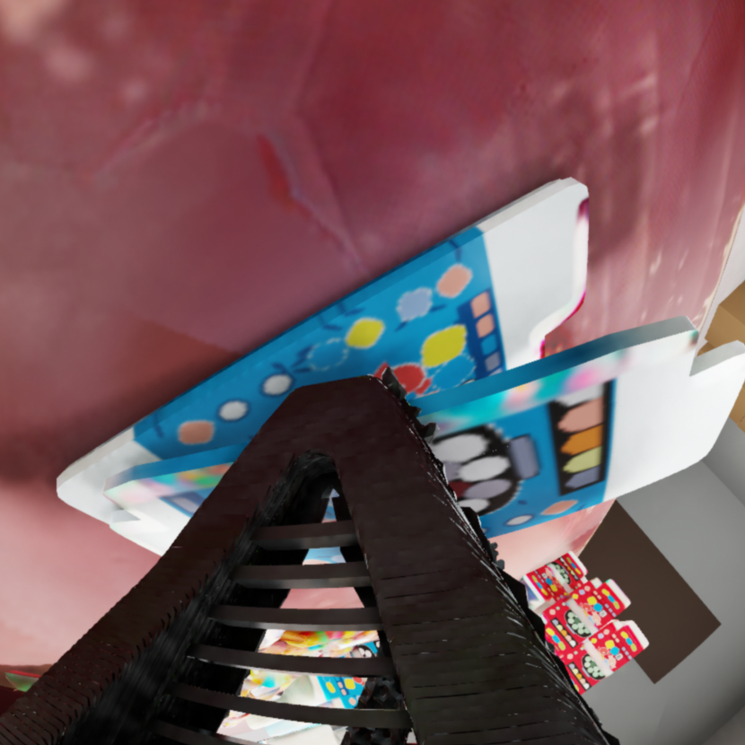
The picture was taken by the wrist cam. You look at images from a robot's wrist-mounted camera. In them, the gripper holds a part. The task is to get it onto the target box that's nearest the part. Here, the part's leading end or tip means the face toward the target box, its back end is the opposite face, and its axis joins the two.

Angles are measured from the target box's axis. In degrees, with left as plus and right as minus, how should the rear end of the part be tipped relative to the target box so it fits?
-19.9°
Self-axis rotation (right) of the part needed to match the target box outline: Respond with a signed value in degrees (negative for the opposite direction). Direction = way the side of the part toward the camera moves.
1.2
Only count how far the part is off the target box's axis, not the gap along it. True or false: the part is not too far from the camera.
True
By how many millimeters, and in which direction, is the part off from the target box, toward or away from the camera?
5 mm toward the camera
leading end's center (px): (404, 497)
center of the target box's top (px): (356, 416)
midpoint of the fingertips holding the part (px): (406, 479)
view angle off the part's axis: 66.0°
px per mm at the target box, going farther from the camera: 2.5
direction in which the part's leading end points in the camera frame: [-0.14, -0.65, 0.75]
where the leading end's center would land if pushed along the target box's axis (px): (353, 404)
